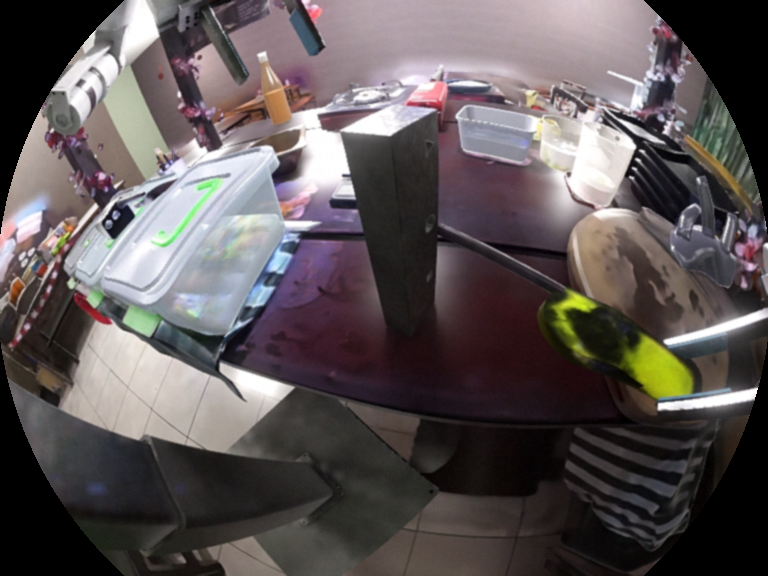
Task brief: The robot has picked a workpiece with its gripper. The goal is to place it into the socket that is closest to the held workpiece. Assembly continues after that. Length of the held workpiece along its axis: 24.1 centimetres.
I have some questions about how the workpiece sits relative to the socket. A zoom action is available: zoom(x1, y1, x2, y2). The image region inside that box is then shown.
zoom(390, 170, 490, 270)
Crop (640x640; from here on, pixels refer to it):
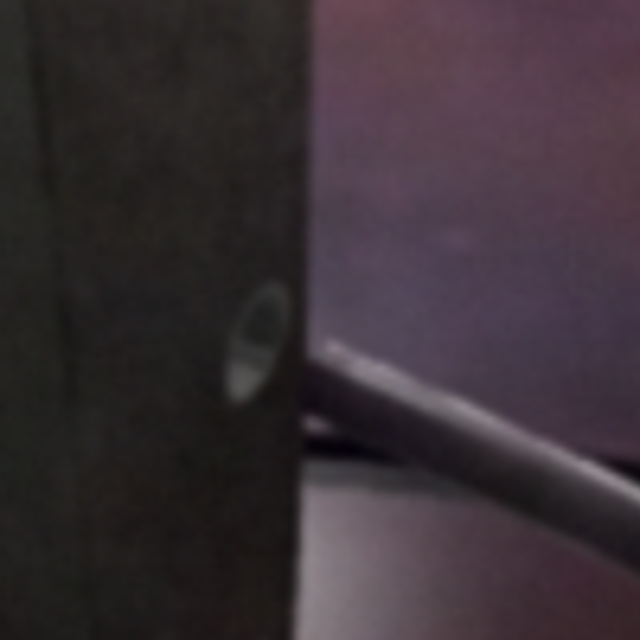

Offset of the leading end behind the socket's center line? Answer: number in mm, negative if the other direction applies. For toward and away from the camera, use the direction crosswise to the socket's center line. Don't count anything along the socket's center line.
+1.5

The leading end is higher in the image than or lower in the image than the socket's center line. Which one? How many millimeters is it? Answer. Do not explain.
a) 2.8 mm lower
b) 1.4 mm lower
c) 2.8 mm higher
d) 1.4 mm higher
b

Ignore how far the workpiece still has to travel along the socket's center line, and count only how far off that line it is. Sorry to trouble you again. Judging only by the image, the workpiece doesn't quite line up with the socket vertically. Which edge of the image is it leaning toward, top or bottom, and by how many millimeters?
Bottom, 1.4 mm

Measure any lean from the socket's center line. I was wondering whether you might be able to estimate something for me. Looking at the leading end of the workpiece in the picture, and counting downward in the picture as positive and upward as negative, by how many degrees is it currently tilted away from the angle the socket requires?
-4°

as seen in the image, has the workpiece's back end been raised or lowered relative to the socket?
it's been lowered.
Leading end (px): [313, 377]
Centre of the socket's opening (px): [256, 344]
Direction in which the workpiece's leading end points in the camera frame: [-0.81, -0.45, 0.37]
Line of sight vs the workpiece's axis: 73°
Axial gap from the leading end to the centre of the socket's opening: 6.7 mm
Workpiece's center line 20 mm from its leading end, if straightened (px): [485, 441]
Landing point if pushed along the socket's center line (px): [257, 358]
